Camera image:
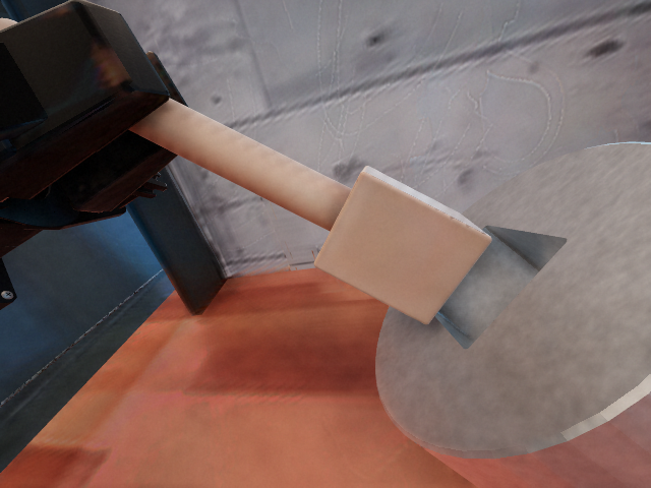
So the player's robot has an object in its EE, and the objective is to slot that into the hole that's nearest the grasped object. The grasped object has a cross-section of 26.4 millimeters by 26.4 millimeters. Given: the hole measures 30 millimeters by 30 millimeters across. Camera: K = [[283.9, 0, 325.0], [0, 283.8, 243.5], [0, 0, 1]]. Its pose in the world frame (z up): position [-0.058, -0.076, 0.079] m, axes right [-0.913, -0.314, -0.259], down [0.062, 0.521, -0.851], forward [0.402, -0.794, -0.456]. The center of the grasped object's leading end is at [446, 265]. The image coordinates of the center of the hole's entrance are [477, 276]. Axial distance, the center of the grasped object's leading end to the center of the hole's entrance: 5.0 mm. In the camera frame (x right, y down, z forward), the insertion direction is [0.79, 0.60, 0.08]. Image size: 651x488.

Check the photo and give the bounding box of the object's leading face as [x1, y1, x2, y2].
[414, 213, 495, 327]

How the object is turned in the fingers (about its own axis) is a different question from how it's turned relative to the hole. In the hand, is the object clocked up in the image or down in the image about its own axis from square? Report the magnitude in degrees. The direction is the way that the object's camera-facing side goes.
18 degrees down

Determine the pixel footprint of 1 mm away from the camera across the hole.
2.2

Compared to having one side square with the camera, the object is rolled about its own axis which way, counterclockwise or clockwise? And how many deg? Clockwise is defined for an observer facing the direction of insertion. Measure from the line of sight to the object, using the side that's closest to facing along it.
13 degrees clockwise

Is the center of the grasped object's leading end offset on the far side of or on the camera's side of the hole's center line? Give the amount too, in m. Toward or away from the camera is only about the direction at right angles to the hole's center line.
0.0067 m to the far side

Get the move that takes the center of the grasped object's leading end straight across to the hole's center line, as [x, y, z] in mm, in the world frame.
[-3.9, 4.9, 3.4]

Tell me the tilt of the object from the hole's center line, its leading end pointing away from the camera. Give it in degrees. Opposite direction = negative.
-3

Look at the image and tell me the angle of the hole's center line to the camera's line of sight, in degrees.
60

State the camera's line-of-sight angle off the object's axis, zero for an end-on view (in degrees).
68

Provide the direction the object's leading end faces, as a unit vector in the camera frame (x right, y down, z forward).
[0.89, 0.46, -0.01]

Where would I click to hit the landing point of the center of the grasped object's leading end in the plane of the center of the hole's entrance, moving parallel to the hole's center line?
[460, 275]

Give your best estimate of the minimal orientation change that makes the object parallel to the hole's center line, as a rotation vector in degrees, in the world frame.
[1, -11, -1]

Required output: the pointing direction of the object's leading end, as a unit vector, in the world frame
[-0.78, -0.03, -0.62]

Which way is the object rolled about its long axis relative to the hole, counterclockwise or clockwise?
clockwise

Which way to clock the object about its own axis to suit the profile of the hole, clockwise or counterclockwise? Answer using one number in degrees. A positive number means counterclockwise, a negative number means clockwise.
13

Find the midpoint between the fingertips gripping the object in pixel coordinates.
[161, 80]
